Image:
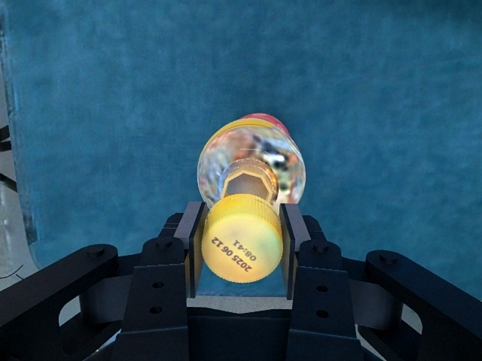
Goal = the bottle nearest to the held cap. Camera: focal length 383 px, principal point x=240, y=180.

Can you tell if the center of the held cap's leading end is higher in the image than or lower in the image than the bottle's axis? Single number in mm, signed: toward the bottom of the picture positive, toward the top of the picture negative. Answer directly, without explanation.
+4.9
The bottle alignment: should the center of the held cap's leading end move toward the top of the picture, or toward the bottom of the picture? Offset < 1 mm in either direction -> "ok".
up
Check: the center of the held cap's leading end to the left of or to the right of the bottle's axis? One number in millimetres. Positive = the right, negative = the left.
+0.6
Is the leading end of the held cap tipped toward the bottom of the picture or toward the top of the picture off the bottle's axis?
up
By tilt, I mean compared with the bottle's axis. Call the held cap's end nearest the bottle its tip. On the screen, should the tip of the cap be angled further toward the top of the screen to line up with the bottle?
No
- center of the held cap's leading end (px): x=242, y=227
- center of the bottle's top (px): x=246, y=195
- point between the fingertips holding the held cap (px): x=242, y=230
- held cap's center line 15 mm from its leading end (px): x=242, y=248
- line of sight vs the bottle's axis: 14°
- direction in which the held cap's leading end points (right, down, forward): [0.02, -0.40, 0.92]
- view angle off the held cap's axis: 30°
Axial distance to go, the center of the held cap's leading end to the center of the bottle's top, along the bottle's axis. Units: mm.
Can't tell exactly when looking along the axis: probably 21 to 41 mm. A side view would help.
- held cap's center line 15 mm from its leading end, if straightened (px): x=239, y=241
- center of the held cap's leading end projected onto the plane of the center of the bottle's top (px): x=247, y=205
